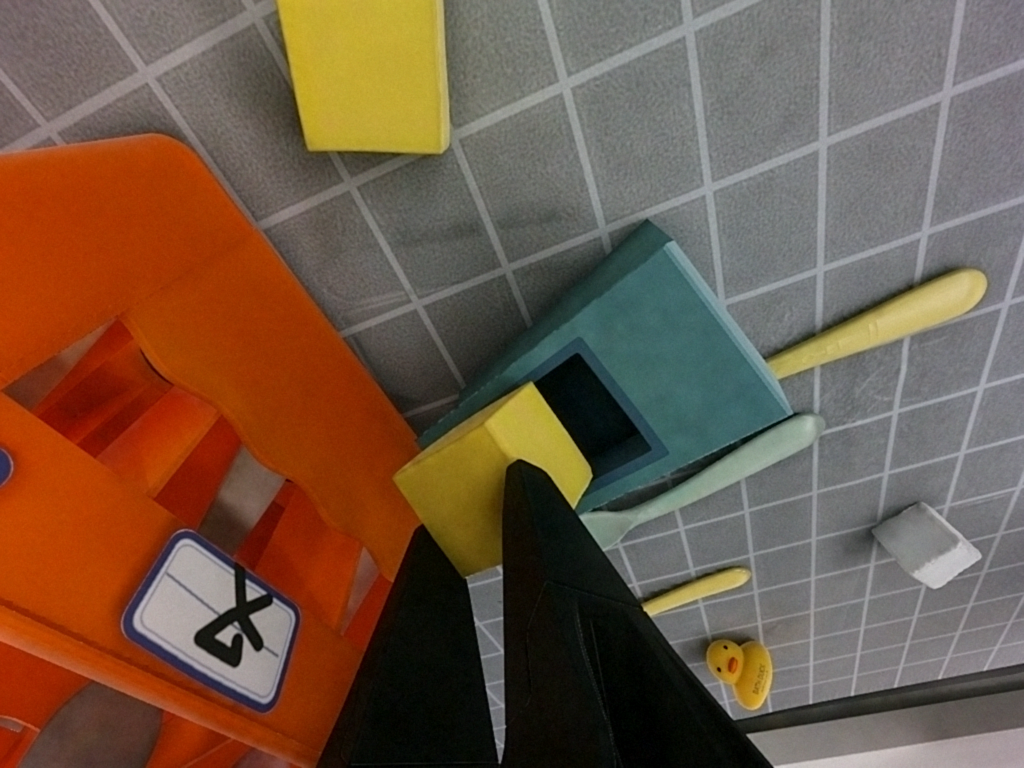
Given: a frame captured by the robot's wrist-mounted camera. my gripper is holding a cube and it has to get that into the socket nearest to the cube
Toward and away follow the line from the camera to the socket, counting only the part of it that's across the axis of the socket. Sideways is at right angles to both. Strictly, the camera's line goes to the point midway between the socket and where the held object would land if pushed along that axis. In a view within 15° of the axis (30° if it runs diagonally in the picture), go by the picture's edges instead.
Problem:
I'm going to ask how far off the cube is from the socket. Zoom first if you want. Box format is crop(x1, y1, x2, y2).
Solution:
crop(300, 150, 750, 600)
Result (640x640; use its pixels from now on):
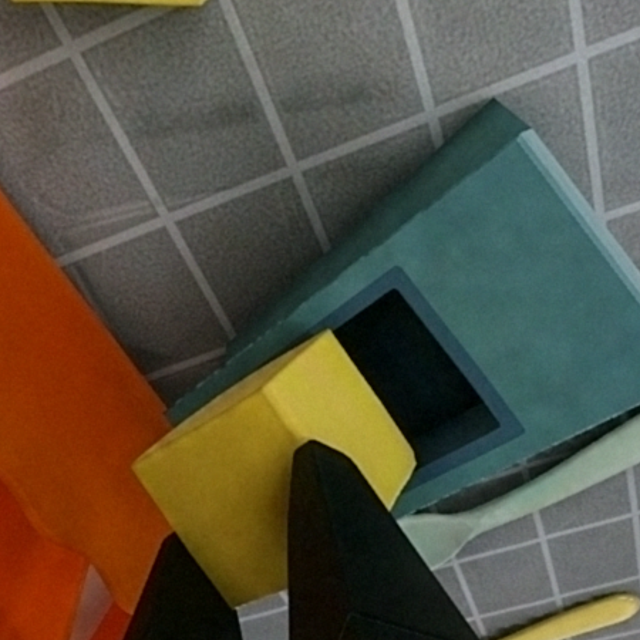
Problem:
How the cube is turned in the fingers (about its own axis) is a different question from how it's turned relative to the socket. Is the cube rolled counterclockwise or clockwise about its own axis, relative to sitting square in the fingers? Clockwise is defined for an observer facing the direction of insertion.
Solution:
Clockwise
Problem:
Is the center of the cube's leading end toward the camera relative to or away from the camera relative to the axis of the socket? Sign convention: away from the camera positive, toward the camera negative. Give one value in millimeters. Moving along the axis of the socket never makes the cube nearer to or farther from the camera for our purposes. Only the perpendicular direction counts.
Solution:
14
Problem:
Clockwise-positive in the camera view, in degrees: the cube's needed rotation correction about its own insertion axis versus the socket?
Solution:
-4°
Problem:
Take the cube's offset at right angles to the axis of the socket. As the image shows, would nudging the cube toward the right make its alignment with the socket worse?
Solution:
No
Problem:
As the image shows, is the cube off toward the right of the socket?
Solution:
No
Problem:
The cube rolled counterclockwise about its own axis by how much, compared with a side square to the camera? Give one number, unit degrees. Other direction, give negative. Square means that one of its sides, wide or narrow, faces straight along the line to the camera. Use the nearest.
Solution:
-20
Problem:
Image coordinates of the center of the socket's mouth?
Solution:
[381, 397]
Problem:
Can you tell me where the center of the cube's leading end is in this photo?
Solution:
[313, 425]
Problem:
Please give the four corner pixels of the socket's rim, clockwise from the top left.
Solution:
[275, 372], [395, 285], [502, 426], [368, 495]
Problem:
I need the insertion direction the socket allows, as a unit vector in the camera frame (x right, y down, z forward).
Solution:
[0.39, -0.31, 0.87]
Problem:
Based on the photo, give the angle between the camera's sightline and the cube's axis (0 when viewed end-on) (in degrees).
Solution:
35
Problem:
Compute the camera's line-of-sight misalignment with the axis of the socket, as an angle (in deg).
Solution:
29
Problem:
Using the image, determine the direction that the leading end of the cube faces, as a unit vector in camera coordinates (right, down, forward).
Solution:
[0.37, -0.32, 0.87]
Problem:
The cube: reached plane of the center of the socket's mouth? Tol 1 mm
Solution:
No
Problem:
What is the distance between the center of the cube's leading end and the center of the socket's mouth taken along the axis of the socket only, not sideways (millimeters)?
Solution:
4
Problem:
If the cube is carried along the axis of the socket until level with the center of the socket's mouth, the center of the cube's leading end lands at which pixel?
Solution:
[319, 417]
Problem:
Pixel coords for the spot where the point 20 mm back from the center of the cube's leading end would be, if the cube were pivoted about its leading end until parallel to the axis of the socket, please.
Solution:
[275, 470]
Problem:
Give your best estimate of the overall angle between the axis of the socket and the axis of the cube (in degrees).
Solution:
1
